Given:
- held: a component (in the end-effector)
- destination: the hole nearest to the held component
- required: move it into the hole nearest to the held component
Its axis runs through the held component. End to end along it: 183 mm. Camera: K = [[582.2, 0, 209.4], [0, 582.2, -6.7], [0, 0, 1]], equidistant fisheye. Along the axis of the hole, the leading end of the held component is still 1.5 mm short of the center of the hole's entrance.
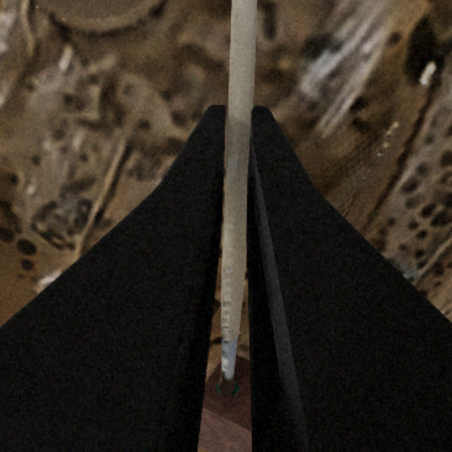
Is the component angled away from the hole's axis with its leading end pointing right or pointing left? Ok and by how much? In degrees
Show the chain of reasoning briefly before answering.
Leading end at (226, 392)
50 mm back along its center line: (230, 326)
If it were straight, that would be at (233, 321)
The difference has a component of 2.8 px left
At about 3.61 px/mm, that's 2.8 / 3.61 = 0.8 mm
Its back end leans asin(0.8 / 50) = 1° that way, so its leading end points right
=> Right, 1°

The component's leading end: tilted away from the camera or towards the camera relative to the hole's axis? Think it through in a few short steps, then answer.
Leading end at (226, 392)
50 mm back along its center line: (230, 326)
If it were straight, that would be at (233, 321)
The difference has a component of 4.6 px towards the camera
At about 2.93 px/mm, that's 4.6 / 2.93 = 1.6 mm
Its back end leans asin(1.6 / 50) = 2° that way, so its leading end points away from the camera
=> Away

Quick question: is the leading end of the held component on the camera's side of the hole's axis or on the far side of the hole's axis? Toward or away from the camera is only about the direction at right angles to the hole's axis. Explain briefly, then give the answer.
Leading end at (226, 392), hole at (227, 387)
Gap along the axis ≈ 1.5 mm
Pushed straight in, it lands at (226, 394)
Its miss has a component of 7.0 px towards the camera
Scale that way ≈ 2.44 px/mm
Offset = 7.0 / 2.44 = 2.9 mm
=> Camera's side

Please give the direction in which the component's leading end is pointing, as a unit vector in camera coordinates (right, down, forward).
[0.00, 0.88, 0.47]
